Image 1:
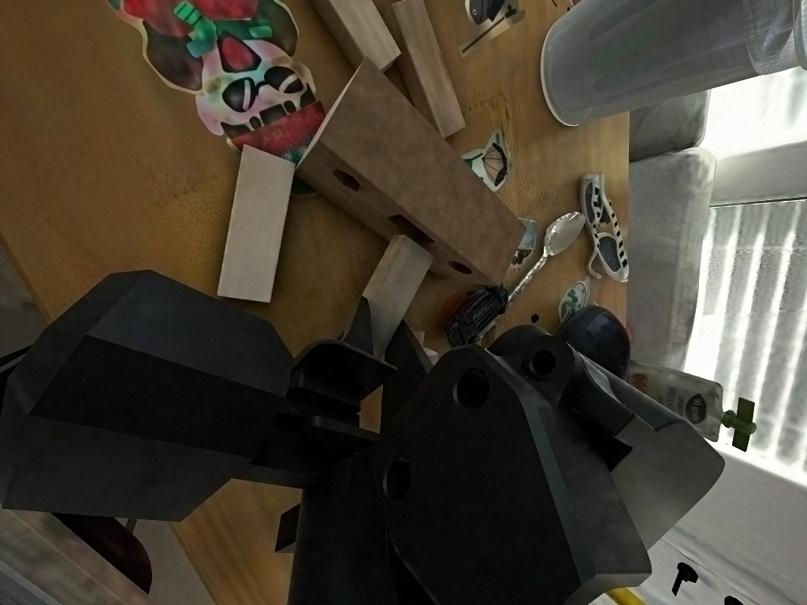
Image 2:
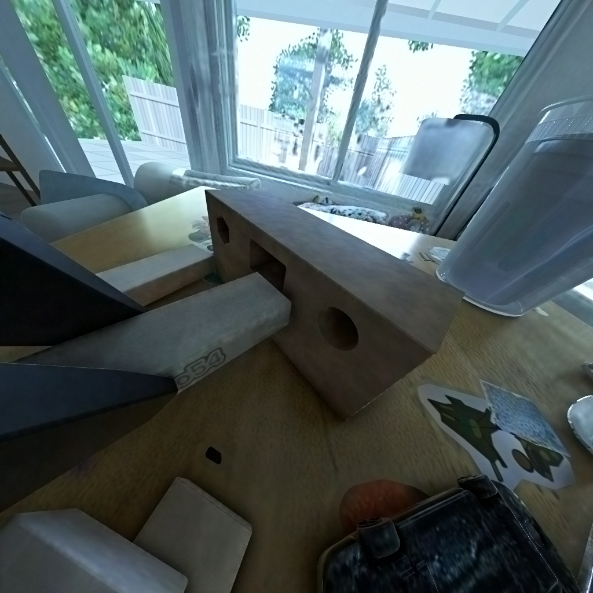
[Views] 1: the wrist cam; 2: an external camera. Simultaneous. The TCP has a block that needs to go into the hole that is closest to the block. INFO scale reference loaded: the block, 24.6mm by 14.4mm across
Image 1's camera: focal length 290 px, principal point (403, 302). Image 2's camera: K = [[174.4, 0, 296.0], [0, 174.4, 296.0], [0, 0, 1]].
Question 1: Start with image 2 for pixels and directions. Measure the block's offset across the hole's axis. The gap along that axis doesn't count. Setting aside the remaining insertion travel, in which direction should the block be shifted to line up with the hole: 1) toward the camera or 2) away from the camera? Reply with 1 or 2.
2
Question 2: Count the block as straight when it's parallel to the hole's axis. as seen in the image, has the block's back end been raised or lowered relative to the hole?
it's been lowered.
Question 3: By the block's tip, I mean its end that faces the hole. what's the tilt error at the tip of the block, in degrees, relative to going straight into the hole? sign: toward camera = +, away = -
+2°
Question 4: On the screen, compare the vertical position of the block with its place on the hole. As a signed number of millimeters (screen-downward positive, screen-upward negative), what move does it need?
-13.9 mm
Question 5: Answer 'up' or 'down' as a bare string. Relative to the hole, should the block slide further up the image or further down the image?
up
